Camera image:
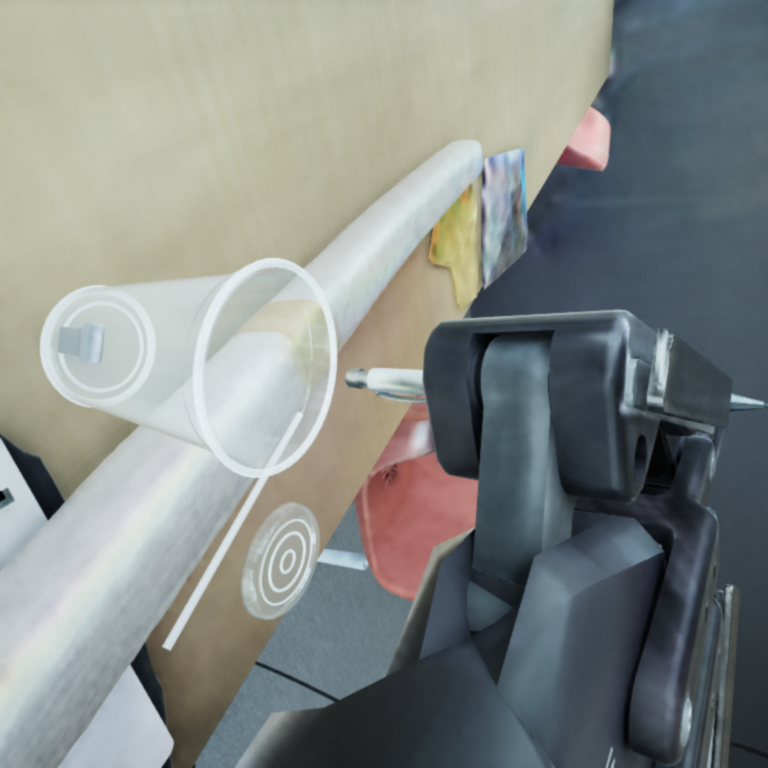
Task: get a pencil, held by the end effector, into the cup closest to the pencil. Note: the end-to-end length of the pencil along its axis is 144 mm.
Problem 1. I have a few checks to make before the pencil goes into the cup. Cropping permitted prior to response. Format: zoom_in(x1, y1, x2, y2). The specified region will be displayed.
zoom_in(100, 240, 440, 580)
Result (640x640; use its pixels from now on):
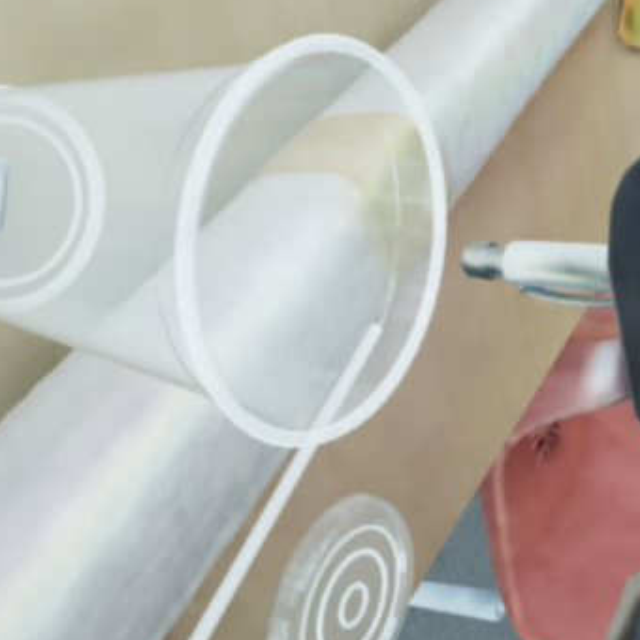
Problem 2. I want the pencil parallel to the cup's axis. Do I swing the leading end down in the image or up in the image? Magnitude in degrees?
Up, 3°
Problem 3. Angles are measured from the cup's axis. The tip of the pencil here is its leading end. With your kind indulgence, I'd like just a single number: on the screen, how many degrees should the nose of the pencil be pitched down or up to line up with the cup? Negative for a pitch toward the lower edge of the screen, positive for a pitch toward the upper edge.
+3°
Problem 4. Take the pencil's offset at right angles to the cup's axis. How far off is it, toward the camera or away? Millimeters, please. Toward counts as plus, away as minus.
-7.3 mm
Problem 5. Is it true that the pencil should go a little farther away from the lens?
No
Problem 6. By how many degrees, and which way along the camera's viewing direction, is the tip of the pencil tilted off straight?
9° away from the camera
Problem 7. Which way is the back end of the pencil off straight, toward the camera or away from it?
Toward the camera, by 9°.
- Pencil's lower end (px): (471, 259)
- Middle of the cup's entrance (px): (341, 244)
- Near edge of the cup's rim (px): (201, 227)
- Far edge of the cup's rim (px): (439, 257)
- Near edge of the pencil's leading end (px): (459, 258)
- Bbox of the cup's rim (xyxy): [200, 52, 441, 431]
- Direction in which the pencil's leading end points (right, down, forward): [-0.82, -0.05, 0.57]
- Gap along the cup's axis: 30.2 mm
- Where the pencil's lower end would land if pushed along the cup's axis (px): (360, 245)
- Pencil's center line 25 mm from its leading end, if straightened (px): (574, 272)
